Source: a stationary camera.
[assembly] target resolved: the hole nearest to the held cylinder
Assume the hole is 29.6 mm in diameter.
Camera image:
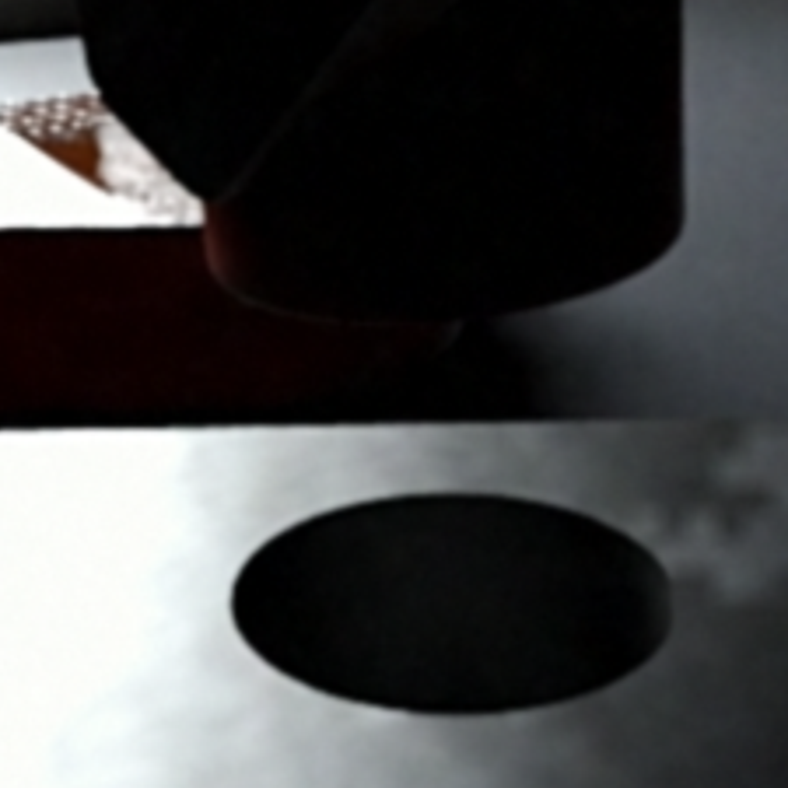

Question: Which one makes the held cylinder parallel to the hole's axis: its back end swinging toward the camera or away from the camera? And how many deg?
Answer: away, 2 degrees
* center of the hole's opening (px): [449, 588]
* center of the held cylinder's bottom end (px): [443, 244]
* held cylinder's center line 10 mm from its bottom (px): [430, 84]
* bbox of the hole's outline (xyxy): [229, 492, 675, 715]
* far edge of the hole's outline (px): [448, 490]
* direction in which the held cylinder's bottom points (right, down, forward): [0.12, 0.92, 0.38]
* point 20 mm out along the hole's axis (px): [447, 307]
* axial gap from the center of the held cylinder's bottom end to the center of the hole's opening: 24 mm
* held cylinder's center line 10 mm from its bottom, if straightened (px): [442, 82]
